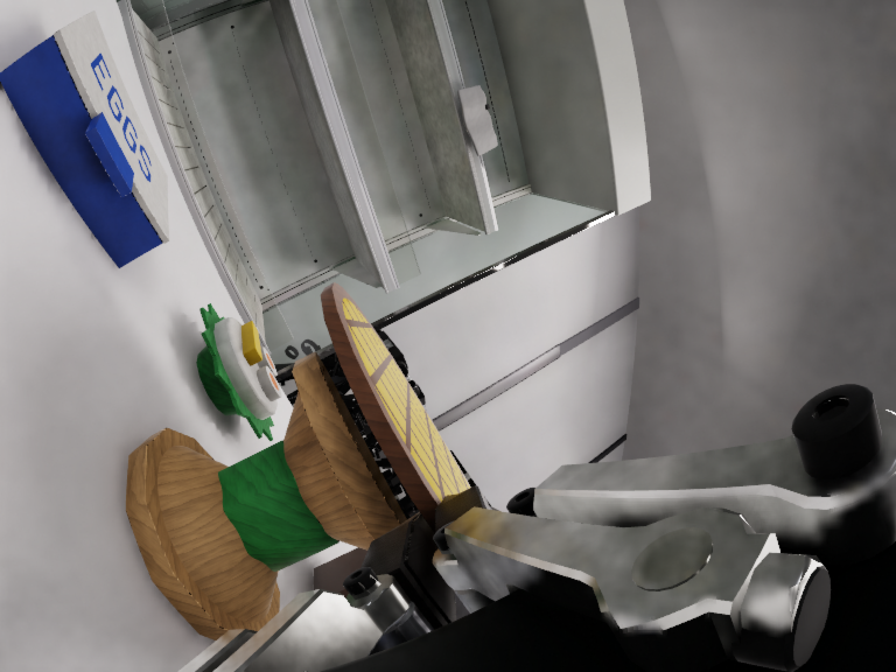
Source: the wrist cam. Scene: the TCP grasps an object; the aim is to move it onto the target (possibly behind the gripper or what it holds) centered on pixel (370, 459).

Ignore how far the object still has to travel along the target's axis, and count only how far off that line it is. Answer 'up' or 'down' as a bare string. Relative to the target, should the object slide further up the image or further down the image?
up
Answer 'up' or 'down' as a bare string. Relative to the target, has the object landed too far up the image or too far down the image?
down
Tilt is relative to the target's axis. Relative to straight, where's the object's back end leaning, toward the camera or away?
It's leaning toward the camera.
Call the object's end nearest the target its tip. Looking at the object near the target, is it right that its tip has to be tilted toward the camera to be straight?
Yes
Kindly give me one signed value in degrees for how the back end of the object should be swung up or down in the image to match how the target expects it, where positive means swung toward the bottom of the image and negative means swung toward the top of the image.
+2°
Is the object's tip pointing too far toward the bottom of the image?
Yes
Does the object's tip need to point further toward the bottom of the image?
No
